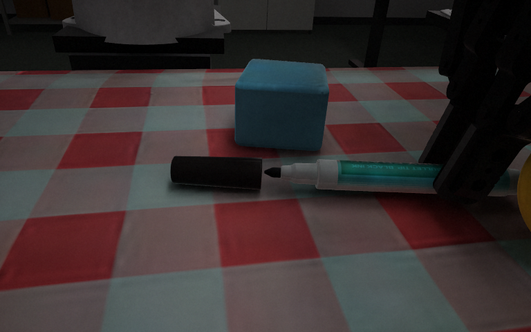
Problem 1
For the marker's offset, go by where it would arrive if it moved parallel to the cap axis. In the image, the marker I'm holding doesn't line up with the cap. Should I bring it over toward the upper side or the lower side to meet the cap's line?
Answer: lower
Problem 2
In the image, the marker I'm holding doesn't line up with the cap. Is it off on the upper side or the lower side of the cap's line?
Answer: upper
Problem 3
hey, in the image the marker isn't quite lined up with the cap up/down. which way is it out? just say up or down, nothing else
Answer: up
